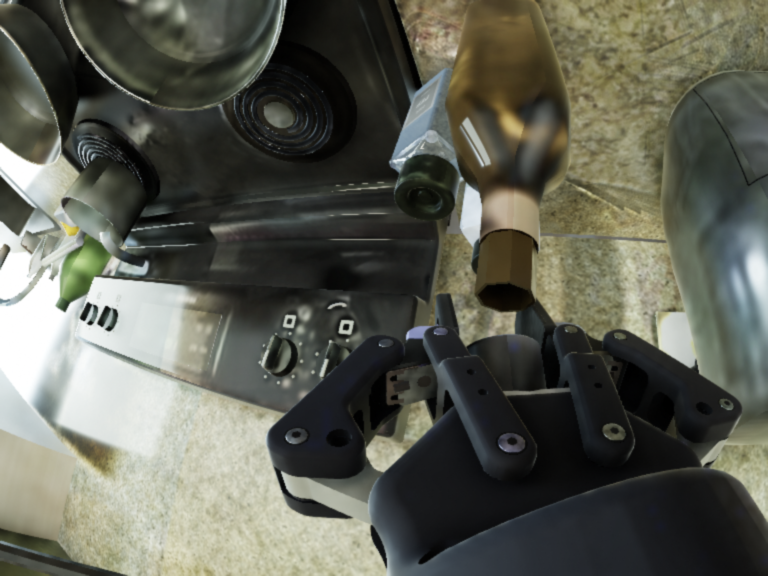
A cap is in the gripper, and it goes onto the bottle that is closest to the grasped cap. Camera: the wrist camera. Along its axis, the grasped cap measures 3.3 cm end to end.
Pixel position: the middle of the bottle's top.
[505, 298]

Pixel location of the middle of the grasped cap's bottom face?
[500, 350]

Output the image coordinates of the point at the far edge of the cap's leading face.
[498, 365]

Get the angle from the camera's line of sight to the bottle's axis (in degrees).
60 deg

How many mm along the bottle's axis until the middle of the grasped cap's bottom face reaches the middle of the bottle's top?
23.1 mm

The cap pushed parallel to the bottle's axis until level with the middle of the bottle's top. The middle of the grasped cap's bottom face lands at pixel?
[505, 298]

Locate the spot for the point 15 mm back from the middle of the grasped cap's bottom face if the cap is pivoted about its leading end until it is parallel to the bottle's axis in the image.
[495, 388]

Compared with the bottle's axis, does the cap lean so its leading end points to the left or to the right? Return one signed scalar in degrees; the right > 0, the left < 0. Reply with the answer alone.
-12
